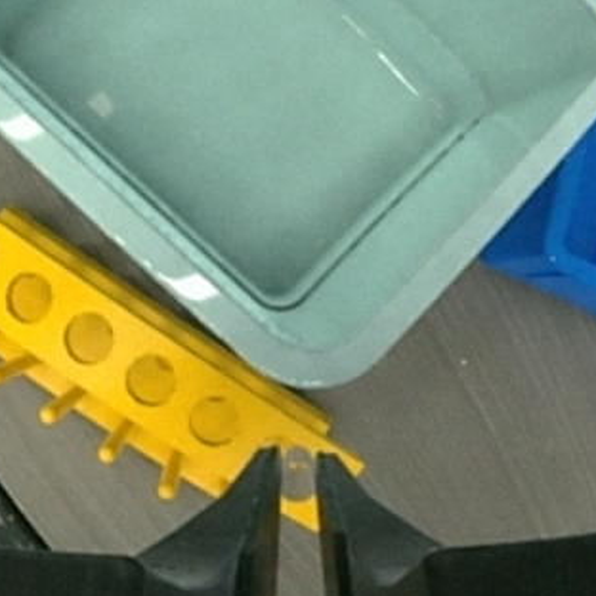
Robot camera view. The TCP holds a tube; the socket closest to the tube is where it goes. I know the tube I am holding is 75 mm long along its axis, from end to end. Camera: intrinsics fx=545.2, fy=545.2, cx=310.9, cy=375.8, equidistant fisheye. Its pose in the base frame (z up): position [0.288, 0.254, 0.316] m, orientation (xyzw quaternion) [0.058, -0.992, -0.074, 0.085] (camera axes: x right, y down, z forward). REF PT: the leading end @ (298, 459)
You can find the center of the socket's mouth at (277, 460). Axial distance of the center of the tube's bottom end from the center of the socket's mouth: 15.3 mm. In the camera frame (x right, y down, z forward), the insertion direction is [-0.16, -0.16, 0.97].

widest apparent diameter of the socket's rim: 50 px
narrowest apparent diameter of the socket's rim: 47 px
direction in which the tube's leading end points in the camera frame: [-0.02, 0.07, 1.00]
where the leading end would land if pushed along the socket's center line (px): (293, 448)
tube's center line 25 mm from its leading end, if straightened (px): (307, 479)
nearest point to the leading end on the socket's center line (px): (281, 472)
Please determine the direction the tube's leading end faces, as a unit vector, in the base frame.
[-0.17, 0.21, -0.96]
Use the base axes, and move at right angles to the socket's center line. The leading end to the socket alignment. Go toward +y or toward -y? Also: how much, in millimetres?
+y, 6.2 mm
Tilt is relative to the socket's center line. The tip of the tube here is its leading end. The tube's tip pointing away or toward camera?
away
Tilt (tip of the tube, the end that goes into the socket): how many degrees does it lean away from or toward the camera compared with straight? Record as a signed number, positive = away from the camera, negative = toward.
15°
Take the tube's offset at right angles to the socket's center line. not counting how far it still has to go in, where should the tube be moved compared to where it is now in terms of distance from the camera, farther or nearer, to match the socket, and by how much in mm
farther, 2.6 mm
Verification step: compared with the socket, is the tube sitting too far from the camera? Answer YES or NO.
NO
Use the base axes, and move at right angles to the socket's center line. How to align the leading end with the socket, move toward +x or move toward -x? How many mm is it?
+x, 6.3 mm
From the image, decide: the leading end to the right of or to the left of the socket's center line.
right
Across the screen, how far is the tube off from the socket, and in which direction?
8.4 mm to the right
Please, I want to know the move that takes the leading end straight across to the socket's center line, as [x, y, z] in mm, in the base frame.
[6.3, 6.2, 0.0]
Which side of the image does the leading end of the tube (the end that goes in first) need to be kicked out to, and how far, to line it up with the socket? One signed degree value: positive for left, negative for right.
3°
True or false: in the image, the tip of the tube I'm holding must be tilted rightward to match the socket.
False
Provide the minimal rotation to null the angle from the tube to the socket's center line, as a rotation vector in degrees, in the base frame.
[-12, -10, 0]
